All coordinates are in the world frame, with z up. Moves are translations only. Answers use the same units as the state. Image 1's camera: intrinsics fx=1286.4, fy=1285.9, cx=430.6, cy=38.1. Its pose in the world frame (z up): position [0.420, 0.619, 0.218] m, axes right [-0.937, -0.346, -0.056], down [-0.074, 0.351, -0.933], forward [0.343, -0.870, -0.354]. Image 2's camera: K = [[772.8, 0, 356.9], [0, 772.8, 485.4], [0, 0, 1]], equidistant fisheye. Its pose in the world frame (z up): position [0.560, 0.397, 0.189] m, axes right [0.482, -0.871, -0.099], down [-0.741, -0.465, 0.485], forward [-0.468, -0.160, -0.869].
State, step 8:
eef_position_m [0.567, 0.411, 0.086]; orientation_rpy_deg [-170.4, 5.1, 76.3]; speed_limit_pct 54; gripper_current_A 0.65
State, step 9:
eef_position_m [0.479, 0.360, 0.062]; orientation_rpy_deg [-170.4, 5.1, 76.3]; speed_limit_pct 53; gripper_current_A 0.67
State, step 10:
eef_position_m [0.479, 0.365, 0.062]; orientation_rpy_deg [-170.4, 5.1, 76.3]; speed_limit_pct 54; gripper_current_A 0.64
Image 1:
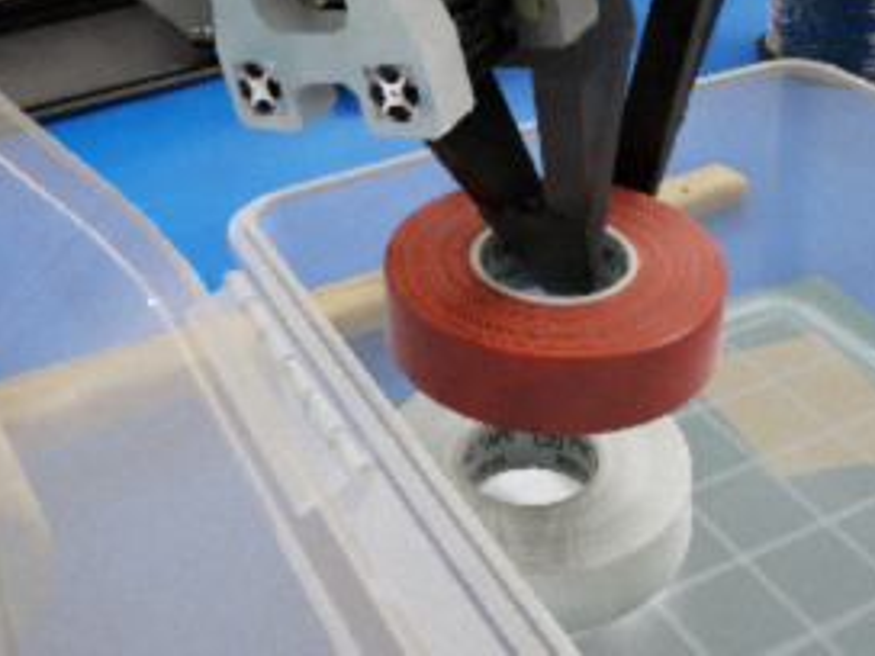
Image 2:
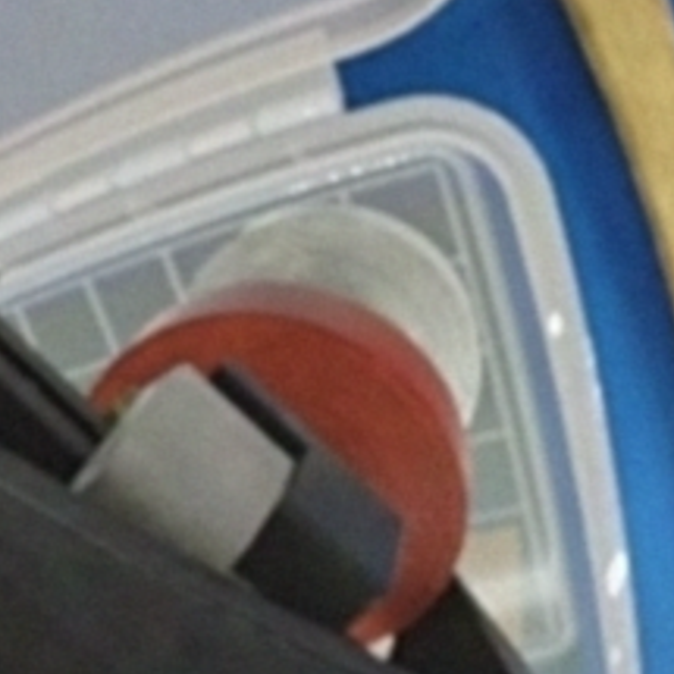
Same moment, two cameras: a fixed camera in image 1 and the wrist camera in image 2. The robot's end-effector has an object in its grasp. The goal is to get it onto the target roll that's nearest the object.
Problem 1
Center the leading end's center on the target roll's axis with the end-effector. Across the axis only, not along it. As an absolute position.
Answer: [0.485, 0.365, 0.062]

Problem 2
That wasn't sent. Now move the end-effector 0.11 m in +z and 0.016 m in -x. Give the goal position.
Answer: [0.463, 0.365, 0.172]

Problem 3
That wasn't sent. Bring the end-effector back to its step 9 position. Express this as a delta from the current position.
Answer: [0.000, -0.005, 0.000]
